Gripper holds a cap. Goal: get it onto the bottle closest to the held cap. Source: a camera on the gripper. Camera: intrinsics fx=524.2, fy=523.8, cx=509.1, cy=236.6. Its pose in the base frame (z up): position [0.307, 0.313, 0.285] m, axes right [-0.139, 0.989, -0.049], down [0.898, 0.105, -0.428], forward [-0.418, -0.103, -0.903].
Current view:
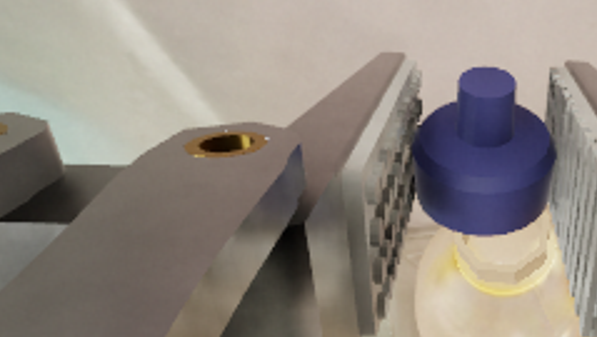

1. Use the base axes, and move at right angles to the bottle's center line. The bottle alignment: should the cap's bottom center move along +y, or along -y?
+y
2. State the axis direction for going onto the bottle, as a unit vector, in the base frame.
[0.00, 0.00, -1.00]
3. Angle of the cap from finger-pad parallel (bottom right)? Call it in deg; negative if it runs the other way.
0
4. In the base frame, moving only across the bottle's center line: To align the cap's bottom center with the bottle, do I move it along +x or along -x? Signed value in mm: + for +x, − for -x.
2.6
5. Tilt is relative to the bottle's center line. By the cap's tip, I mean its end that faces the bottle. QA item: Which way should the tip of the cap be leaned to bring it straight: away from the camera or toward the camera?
The tip should be leaned 16° away from the camera.
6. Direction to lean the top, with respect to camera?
Toward the camera.
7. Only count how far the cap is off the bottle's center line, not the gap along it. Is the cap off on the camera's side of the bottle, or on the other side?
the other side
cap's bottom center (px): (483, 186)
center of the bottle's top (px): (503, 228)
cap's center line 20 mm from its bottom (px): (486, 92)
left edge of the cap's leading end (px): (415, 189)
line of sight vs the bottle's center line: 27°
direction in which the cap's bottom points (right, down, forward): [-0.06, 0.67, 0.74]
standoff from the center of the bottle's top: 11.5 mm
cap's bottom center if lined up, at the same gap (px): (499, 200)
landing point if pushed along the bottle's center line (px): (488, 215)
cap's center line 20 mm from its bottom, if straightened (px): (470, 118)
